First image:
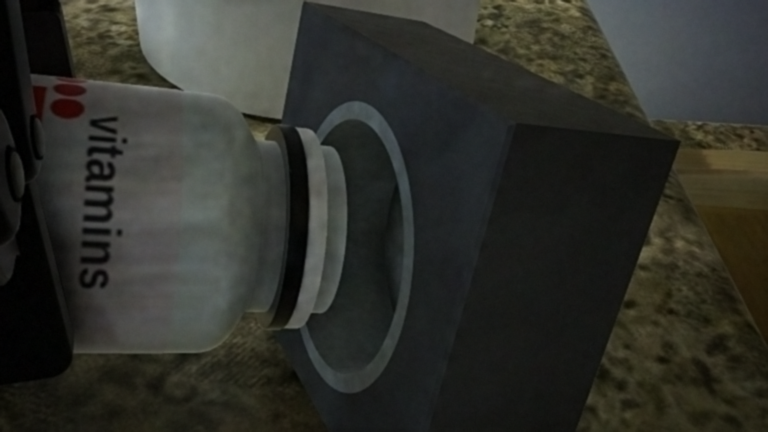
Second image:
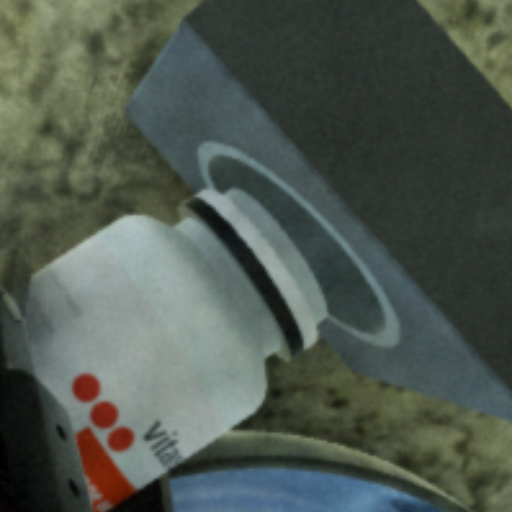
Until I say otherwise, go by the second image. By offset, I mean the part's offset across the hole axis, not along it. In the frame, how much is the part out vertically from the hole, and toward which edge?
1 mm, toward the top edge
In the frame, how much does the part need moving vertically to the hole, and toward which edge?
1 mm, toward the bottom edge
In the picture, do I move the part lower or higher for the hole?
Move it lower in the picture.
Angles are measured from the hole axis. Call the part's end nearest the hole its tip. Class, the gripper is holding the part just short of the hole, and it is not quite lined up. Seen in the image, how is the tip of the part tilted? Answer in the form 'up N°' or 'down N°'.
down 8.1°
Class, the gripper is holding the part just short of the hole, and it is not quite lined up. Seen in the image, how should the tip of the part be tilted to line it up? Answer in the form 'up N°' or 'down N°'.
up 8.1°
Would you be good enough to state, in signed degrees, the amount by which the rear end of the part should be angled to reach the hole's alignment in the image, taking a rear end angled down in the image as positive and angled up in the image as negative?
+8.1°
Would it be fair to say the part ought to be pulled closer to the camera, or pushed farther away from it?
pushed
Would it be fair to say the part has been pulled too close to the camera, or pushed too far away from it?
pulled
